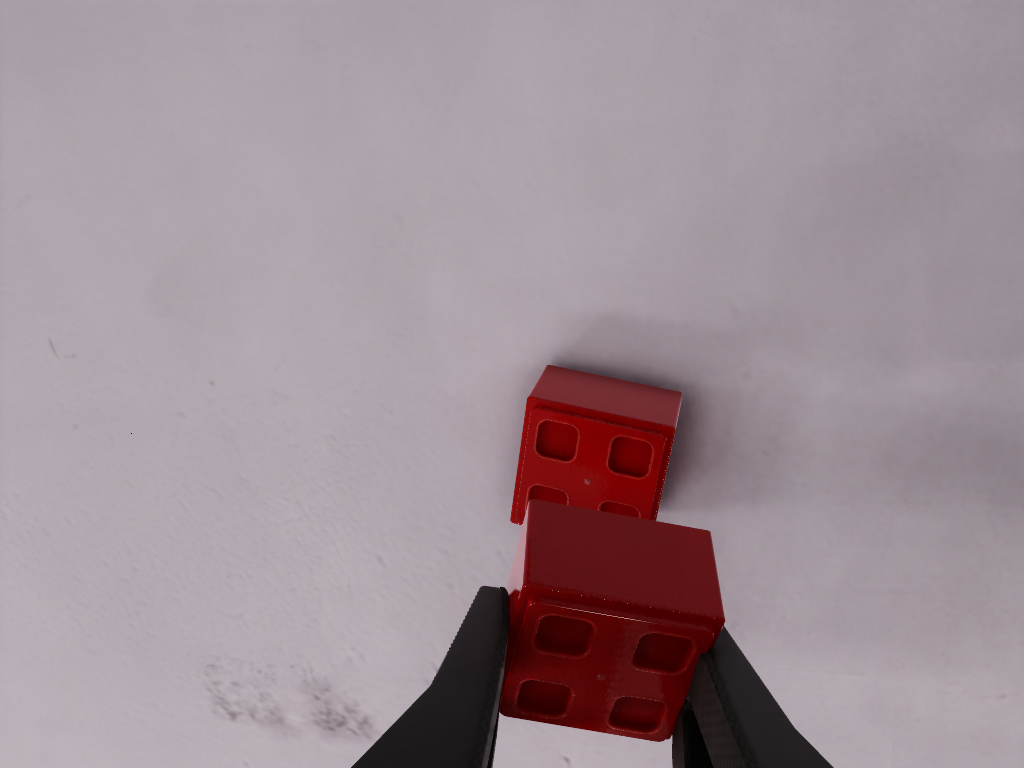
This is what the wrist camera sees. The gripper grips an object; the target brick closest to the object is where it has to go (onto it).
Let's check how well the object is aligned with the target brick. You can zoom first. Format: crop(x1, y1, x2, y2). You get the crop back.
crop(410, 280, 880, 750)
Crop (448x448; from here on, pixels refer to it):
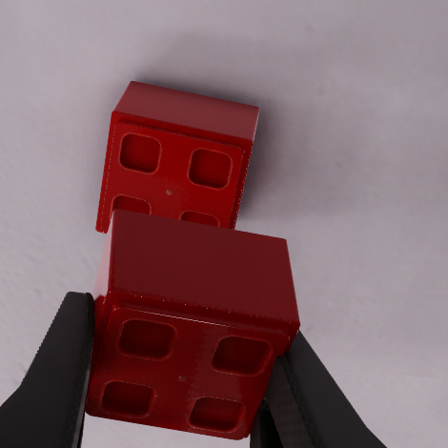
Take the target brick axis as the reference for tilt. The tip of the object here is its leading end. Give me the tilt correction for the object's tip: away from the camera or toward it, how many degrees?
Away from the camera, 9.7°
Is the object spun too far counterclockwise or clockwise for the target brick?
Clockwise
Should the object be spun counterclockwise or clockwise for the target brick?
Counterclockwise
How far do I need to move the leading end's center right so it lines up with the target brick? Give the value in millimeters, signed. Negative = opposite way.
-7.7
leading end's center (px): x=180, y=284
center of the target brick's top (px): x=169, y=192
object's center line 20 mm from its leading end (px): x=182, y=373
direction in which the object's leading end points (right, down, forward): [0.06, -0.56, 0.82]
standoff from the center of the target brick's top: 32.8 mm
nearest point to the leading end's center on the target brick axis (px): x=139, y=274
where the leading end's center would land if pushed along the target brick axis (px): x=204, y=200
